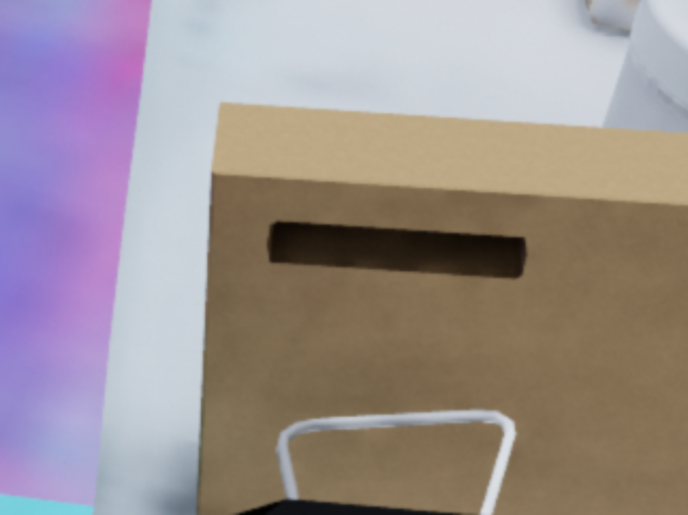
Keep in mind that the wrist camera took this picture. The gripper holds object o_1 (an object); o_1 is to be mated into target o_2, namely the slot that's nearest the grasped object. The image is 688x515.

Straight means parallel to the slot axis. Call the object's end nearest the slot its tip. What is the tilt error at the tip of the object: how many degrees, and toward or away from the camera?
2° away from the camera
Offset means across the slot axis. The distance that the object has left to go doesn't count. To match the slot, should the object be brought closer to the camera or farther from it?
Closer
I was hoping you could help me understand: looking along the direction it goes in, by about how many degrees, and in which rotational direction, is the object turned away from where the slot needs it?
9° counterclockwise
